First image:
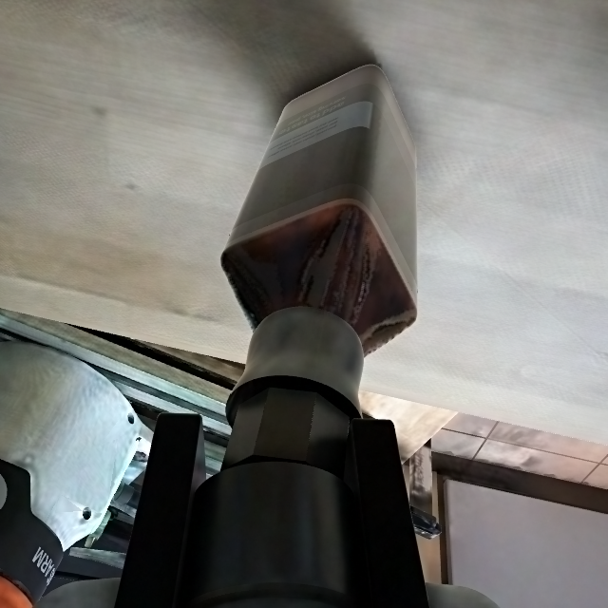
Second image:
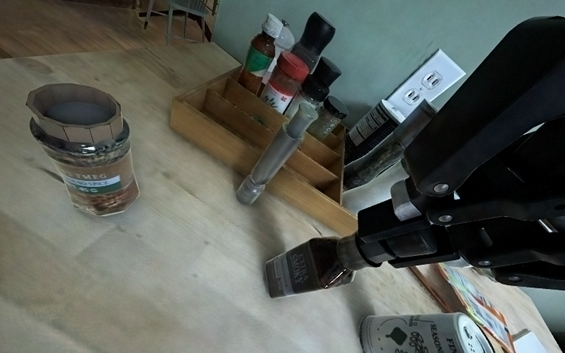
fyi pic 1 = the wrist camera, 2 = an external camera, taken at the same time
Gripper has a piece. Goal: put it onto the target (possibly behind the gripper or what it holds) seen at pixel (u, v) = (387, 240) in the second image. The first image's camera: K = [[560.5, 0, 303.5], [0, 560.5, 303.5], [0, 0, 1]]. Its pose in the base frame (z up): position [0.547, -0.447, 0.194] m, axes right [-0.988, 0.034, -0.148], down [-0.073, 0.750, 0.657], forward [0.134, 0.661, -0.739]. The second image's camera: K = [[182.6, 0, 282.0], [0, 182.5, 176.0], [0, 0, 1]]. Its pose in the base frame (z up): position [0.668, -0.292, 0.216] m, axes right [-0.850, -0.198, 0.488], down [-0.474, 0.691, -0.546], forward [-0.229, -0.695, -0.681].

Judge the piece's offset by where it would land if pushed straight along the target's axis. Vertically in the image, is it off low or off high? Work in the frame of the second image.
High
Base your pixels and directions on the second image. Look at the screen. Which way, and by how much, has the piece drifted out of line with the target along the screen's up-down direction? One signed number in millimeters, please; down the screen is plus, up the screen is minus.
-2.0 mm
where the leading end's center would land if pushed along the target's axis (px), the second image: (386, 237)
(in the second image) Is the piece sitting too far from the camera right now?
Yes
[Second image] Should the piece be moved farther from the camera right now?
No
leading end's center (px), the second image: (392, 235)
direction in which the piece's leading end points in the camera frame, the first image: [-0.02, -0.66, 0.75]
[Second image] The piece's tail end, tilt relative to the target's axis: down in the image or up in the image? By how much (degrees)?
6 degrees down
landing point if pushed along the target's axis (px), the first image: (279, 485)
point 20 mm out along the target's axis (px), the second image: (417, 229)
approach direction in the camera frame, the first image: [0.15, -0.66, 0.74]
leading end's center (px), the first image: (274, 507)
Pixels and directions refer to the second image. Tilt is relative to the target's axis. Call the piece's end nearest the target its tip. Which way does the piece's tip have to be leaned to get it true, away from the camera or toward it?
Away
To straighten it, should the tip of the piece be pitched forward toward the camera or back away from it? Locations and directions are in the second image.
The tip should be pitched back away from the camera.
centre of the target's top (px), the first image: (280, 492)
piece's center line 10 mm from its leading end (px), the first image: (273, 569)
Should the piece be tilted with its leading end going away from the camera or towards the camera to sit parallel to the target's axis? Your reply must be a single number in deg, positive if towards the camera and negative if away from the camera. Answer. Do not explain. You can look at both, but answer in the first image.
1
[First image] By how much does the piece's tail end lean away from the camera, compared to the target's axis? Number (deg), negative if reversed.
-1
